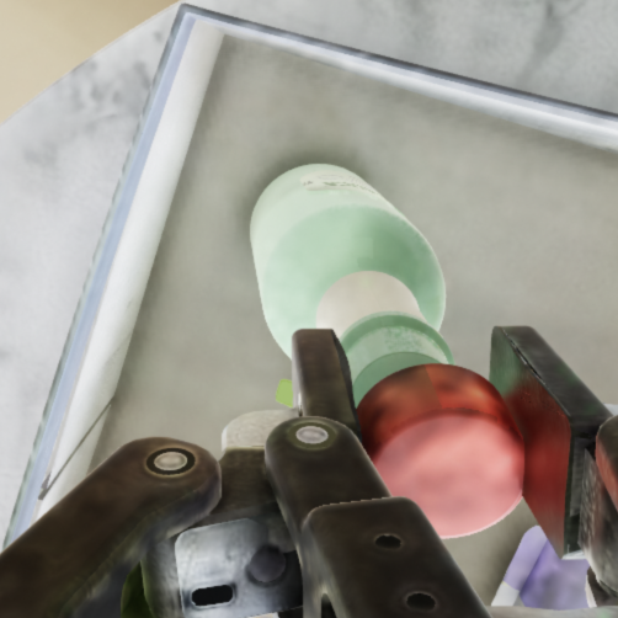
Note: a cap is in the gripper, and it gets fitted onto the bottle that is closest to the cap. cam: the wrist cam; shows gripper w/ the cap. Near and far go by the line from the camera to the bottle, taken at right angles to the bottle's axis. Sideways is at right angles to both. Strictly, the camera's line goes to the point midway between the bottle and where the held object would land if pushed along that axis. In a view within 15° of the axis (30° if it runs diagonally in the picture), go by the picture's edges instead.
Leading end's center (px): (429, 427)
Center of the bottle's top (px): (406, 407)
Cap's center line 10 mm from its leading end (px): (443, 464)
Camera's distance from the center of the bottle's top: 18.2 cm
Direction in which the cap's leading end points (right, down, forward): [0.03, -0.39, 0.92]
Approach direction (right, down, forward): [0.13, -0.14, 0.98]
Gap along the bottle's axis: 12 mm
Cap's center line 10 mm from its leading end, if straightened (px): (438, 450)
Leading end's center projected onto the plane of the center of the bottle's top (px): (419, 403)
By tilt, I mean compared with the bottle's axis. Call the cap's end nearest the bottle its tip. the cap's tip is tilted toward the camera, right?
yes
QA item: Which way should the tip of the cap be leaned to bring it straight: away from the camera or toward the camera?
The tip should be leaned 15° away from the camera.
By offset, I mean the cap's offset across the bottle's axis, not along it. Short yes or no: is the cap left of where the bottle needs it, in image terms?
No
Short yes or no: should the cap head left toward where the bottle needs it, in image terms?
Yes
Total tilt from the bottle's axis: 15°
